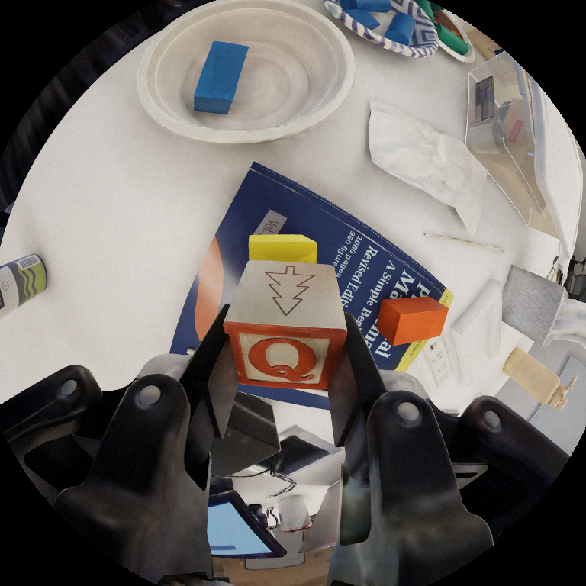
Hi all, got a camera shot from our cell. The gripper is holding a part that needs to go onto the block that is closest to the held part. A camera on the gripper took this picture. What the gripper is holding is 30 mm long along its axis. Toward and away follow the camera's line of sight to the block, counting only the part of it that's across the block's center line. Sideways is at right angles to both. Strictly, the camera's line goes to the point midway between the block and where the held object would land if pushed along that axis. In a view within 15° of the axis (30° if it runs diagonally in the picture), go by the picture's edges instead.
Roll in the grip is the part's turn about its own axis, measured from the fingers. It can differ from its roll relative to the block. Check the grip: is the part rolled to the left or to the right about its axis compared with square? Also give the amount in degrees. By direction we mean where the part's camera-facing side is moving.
Left, 1°

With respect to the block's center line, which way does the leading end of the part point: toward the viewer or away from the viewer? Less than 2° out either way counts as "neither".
Toward

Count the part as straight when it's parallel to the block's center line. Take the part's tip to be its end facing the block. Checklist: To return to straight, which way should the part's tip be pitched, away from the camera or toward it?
The tip should be pitched 10° away from the camera.

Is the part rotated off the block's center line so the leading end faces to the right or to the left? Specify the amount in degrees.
Right, 18°

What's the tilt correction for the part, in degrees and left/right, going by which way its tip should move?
18° left

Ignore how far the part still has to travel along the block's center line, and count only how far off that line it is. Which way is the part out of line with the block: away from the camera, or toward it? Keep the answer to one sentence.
It is out of line away from the camera.

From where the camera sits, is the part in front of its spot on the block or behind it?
behind

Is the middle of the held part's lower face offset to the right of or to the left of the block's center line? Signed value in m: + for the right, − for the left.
-0.0011

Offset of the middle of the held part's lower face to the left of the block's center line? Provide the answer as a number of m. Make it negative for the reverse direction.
0.0011
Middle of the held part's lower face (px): (289, 295)
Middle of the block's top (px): (283, 277)
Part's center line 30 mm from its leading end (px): (283, 362)
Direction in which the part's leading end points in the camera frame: [0.04, -0.60, 0.80]
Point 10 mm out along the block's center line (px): (287, 284)
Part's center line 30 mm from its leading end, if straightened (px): (309, 339)
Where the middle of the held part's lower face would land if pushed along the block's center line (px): (283, 282)
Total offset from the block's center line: 0.0025 m
